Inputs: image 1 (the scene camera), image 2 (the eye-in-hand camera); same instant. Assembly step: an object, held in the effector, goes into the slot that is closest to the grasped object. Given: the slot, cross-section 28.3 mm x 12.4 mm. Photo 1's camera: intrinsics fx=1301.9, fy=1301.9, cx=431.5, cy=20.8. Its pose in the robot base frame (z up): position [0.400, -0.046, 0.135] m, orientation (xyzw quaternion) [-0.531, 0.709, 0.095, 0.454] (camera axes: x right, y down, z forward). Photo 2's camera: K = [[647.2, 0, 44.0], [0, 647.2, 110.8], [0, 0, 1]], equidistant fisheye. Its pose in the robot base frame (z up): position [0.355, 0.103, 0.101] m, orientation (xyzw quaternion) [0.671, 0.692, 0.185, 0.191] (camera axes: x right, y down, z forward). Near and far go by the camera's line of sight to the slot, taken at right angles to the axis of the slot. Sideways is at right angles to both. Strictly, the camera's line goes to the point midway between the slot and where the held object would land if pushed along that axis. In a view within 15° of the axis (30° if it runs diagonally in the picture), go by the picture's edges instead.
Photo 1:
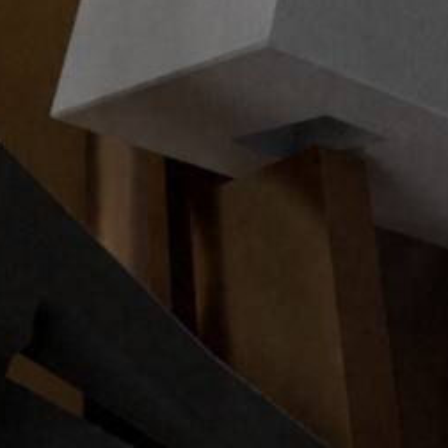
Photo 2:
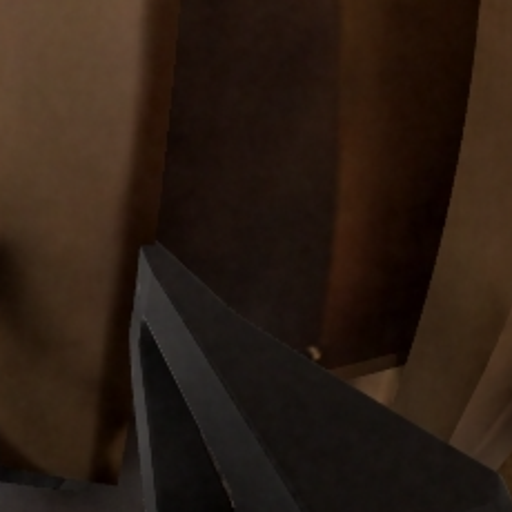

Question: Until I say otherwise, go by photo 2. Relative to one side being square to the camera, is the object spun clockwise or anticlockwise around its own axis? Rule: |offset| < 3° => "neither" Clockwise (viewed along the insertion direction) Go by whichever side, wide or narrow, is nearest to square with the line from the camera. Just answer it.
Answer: clockwise

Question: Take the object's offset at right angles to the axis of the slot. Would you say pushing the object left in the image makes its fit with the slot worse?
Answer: No

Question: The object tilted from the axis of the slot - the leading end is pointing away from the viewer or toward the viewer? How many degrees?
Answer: 2° toward

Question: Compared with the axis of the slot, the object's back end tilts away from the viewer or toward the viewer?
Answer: away

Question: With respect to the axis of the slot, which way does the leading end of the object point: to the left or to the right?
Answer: right

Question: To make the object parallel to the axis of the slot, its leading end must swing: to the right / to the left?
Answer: left

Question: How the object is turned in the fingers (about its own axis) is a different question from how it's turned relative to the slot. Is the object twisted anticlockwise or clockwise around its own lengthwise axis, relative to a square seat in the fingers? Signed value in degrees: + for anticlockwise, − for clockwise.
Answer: -12

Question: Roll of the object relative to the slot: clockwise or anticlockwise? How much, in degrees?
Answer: 14° clockwise
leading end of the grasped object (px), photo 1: (275, 179)
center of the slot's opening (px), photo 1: (306, 139)
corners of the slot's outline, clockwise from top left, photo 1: (226, 140), (326, 114), (391, 139), (288, 161)
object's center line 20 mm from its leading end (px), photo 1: (288, 302)
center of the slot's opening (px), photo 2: (32, 463)
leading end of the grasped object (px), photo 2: (62, 457)
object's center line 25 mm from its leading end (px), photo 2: (67, 385)
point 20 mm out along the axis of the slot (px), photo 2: (56, 423)
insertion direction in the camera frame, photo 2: [-0.27, 0.82, 0.50]
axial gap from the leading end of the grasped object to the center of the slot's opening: 6 mm
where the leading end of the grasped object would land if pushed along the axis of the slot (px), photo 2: (54, 468)
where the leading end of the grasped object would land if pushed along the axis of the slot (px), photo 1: (283, 143)

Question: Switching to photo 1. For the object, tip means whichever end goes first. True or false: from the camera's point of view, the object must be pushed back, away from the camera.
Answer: False

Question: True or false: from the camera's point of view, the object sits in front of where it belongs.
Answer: False

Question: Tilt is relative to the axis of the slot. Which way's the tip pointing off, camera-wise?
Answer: Away from the camera.

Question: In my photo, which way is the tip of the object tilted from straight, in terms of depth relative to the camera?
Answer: Away from the camera
